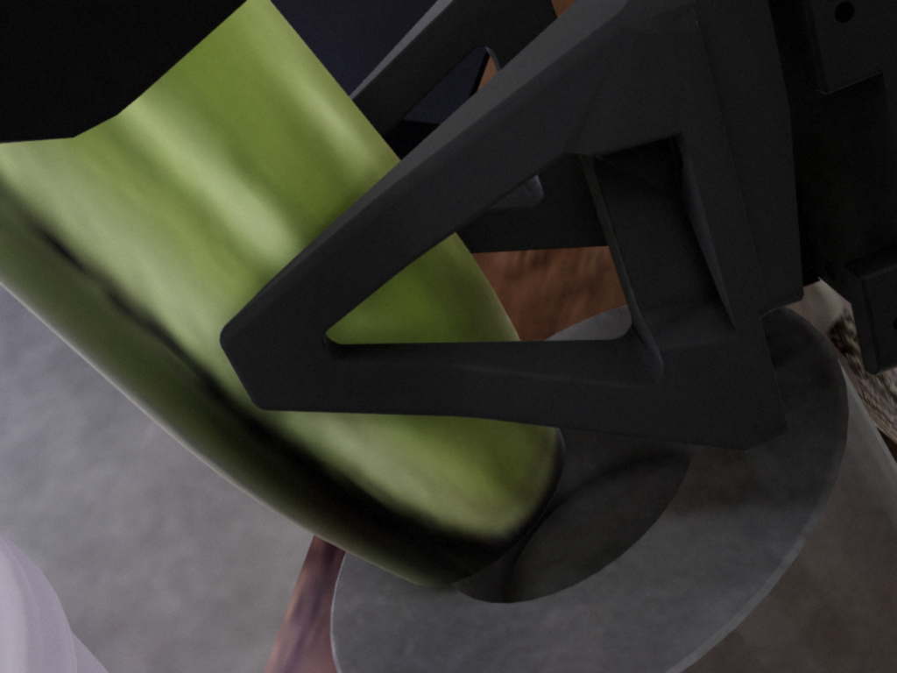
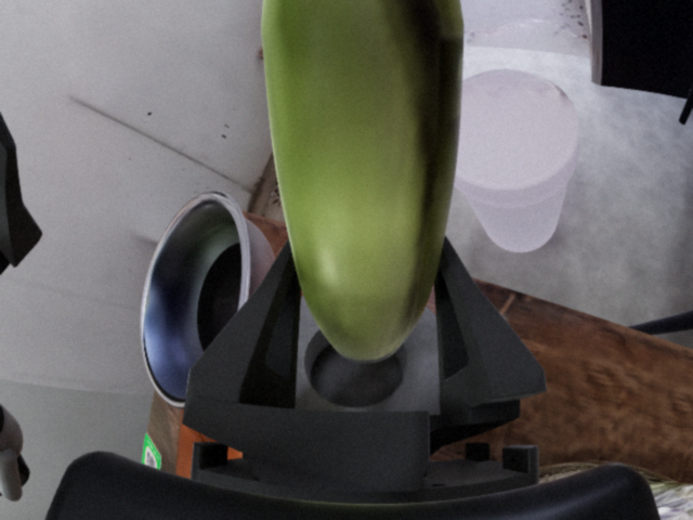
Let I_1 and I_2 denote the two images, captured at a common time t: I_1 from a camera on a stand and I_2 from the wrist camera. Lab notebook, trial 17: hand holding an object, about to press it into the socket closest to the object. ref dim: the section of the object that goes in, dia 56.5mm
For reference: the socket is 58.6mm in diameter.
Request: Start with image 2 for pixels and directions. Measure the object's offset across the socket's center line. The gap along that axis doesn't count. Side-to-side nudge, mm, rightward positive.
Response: -6.4 mm

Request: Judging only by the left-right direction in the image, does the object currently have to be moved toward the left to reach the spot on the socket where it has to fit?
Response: Yes

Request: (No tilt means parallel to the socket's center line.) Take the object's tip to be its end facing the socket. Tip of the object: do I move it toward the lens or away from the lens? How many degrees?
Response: Away from the lens, 3°

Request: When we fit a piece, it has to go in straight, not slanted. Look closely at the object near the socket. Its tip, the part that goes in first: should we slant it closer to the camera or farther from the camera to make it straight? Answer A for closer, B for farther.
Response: B

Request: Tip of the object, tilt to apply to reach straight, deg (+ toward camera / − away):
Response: -3°

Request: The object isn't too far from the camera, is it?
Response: Yes, it is.

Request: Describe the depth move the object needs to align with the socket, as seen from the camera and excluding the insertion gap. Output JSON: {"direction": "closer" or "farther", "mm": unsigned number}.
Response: {"direction": "closer", "mm": 16.5}

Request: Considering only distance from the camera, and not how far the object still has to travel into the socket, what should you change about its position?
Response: Move it closer to the camera
